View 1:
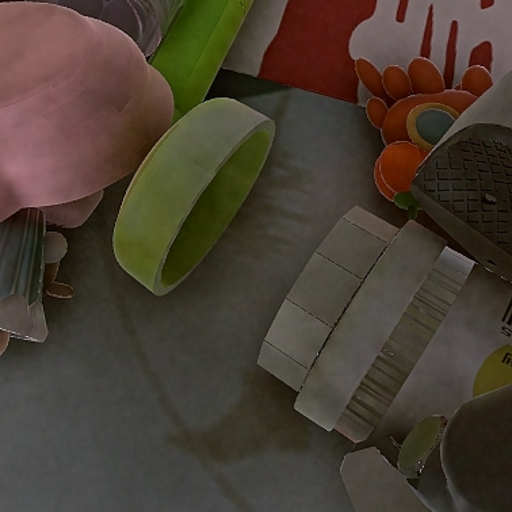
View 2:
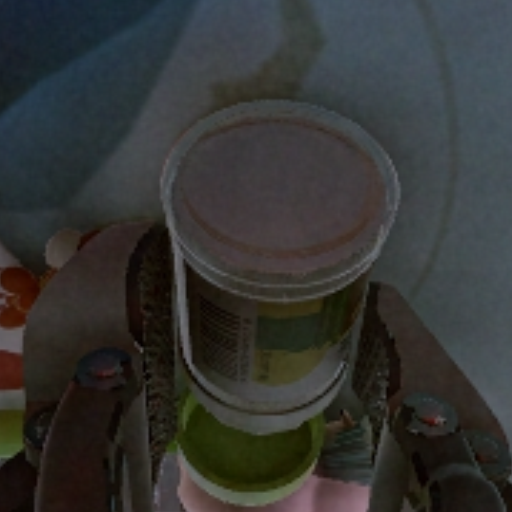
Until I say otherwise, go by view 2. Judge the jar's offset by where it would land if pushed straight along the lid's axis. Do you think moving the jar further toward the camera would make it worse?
No
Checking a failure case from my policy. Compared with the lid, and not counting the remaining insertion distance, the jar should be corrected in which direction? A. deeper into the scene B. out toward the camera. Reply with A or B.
B
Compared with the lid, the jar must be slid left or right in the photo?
Left
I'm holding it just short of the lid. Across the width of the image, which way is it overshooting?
To the right.
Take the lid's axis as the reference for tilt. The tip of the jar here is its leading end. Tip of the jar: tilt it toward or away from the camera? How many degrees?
Toward, 5.8°
